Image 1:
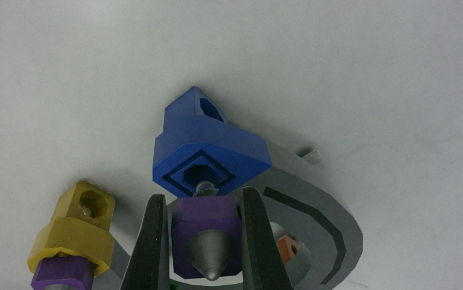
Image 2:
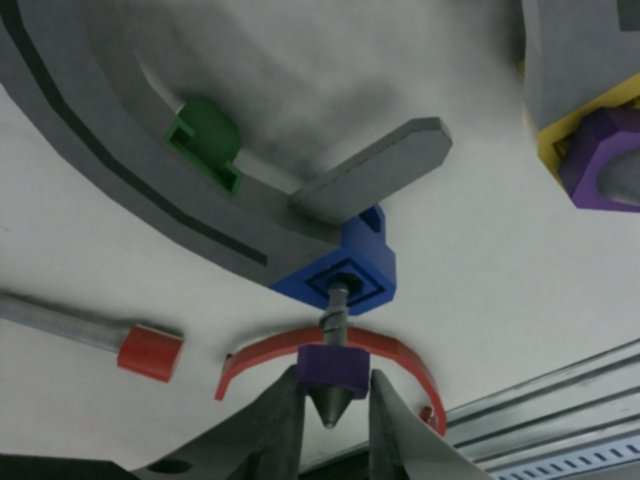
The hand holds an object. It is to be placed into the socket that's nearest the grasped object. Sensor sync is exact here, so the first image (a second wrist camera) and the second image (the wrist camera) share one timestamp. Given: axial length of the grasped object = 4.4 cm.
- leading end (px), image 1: (205, 185)
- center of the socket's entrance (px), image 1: (200, 177)
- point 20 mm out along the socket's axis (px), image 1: (202, 222)
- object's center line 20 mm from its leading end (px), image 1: (207, 218)
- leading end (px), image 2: (338, 285)
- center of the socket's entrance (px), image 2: (344, 286)
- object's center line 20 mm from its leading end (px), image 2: (334, 344)
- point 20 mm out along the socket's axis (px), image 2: (340, 336)
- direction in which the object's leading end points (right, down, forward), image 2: [0.08, -0.87, 0.48]
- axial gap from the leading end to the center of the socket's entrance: 1.9 mm
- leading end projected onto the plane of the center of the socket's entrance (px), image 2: (339, 280)
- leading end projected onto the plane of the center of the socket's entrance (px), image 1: (204, 181)

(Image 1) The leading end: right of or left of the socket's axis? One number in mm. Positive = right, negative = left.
1.7

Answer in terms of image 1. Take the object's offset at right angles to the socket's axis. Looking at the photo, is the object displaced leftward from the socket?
No

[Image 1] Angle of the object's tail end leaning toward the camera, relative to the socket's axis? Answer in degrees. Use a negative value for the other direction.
17

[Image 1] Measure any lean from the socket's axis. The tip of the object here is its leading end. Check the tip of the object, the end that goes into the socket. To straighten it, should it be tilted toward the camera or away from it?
Toward the camera

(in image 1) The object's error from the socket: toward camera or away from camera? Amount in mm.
Away from camera, 2.6 mm.

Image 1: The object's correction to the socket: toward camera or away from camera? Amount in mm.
Toward camera, 2.6 mm.

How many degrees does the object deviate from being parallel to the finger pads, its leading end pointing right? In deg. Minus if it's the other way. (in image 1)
-2
